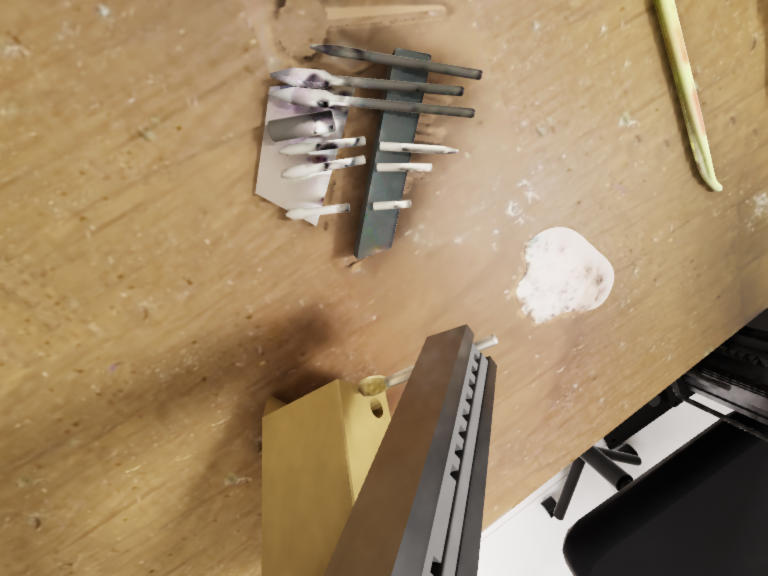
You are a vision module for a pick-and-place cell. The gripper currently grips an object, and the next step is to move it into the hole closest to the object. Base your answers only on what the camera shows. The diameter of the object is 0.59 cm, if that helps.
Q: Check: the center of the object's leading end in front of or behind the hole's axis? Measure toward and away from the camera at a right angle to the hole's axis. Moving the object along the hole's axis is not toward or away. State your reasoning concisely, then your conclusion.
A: Leading end at (360, 390), hole at (376, 407)
Gap along the axis ≈ 1.6 mm
Pushed straight in, it lands at (356, 391)
Its miss has a component of 12.8 px toward the viewer
Scale that way ≈ 1.79 px/mm
Offset = 12.8 / 1.79 = 7.2 mm
Final answer: In front

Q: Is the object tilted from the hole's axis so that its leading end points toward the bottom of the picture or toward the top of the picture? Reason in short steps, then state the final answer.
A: Leading end at (360, 390)
30 mm back along its center line: (442, 357)
If it were straight, that would be at (442, 350)
The difference has a component of 5.8 px toward the bottom of the picture
At about 3.79 px/mm, that's 5.8 / 3.79 = 1.5 mm
Its back end leans asin(1.5 / 30) = 3° that way, so its leading end points toward the top of the picture
Final answer: Up

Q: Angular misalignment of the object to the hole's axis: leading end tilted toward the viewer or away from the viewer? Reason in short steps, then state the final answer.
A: Leading end at (360, 390)
30 mm back along its center line: (442, 357)
If it were straight, that would be at (442, 350)
The difference has a component of 2.5 px toward the viewer
At about 1.24 px/mm, that's 2.5 / 1.24 = 2.0 mm
Its back end leans asin(2.0 / 30) = 4° that way, so its leading end points away from the viewer
Final answer: Away

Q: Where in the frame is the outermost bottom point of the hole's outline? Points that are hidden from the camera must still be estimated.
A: (380, 417)

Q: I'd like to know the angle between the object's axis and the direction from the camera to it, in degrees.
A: 51

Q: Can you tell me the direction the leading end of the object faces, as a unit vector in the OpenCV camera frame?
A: [-0.77, 0.44, 0.46]

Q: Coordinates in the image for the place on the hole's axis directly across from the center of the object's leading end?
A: (380, 406)

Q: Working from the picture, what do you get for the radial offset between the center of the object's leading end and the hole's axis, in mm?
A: 10.0
